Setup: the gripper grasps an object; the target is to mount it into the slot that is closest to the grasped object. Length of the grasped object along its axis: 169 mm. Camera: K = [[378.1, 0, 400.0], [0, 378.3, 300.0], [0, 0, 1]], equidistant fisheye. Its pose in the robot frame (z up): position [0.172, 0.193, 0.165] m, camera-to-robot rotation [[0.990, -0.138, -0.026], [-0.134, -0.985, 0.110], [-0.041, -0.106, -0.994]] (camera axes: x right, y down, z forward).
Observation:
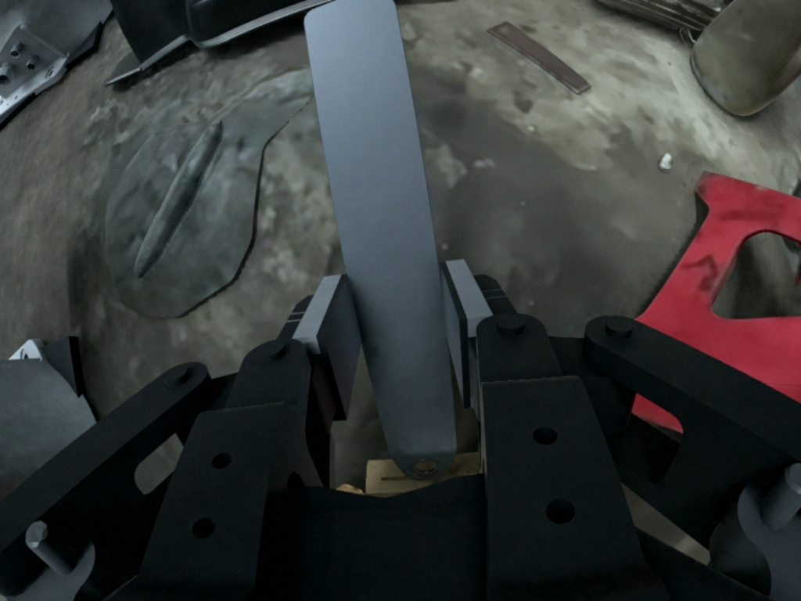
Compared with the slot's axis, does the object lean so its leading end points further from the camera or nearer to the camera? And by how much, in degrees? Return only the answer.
0°
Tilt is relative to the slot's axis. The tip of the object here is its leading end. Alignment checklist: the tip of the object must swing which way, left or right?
left
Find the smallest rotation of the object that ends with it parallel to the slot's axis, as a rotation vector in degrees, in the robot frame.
[0, 2, -2]
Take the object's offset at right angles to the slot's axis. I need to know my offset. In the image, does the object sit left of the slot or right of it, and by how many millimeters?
Right of it, 8.9 mm
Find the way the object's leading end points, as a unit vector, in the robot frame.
[0.01, -0.82, -0.57]
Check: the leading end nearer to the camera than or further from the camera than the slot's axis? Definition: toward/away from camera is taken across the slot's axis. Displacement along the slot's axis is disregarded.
Nearer
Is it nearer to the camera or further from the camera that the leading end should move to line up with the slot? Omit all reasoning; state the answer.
Further
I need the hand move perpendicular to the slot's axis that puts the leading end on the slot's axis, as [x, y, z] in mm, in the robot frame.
[-9.0, 1.9, -2.1]
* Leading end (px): (428, 480)
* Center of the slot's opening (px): (407, 477)
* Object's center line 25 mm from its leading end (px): (422, 444)
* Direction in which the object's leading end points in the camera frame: [0.14, 0.87, 0.48]
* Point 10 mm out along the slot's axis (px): (405, 464)
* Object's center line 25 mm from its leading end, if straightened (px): (425, 443)
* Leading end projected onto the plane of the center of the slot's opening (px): (428, 481)
